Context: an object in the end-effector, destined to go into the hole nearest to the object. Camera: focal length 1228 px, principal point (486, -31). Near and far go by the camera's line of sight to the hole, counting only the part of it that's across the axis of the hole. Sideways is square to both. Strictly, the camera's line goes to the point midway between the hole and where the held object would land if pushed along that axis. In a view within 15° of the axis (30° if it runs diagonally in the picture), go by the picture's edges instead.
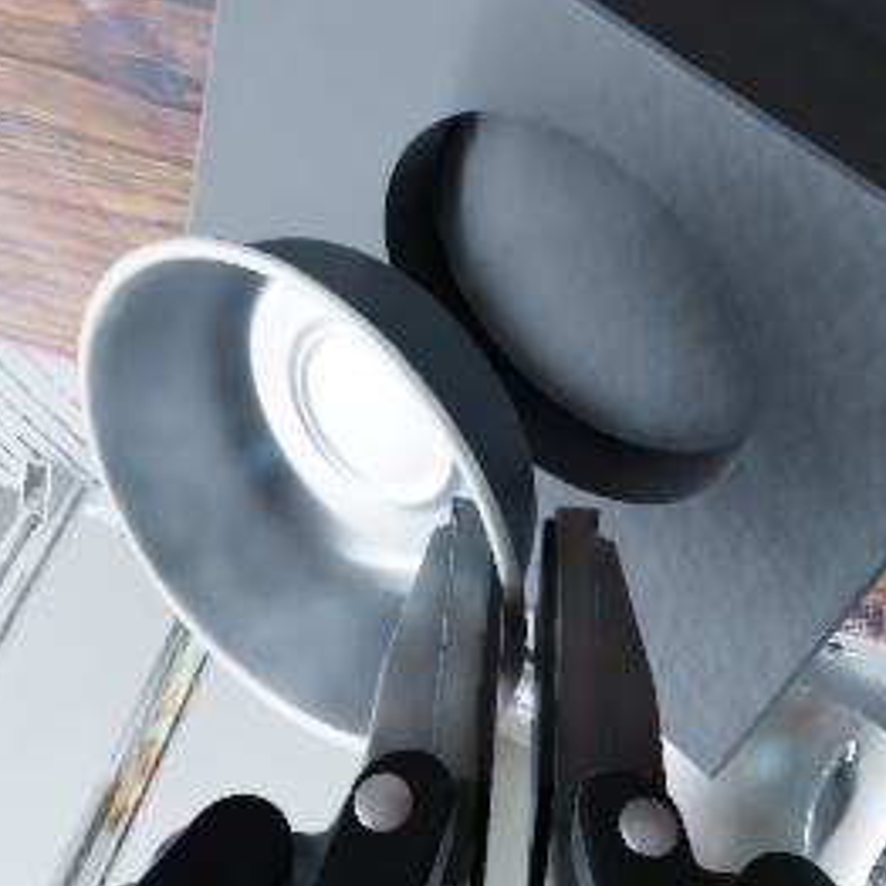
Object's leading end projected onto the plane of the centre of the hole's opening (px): (491, 307)
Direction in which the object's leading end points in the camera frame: [0.54, -0.28, 0.79]
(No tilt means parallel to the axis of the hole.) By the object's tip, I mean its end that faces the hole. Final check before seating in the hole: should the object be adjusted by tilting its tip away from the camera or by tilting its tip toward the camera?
It should be adjusted by tilting its tip 7° toward the camera.
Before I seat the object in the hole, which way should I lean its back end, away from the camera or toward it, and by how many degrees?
Away from the camera, by 7 degrees.
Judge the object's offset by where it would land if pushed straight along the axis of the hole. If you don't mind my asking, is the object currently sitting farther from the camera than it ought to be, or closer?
farther
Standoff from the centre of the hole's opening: 2.79 cm
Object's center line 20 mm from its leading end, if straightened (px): (274, 503)
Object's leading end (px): (375, 412)
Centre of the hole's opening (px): (549, 312)
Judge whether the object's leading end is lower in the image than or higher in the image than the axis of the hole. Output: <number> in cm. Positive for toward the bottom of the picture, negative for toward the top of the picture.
-0.66
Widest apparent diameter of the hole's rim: 457 px
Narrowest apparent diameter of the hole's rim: 284 px
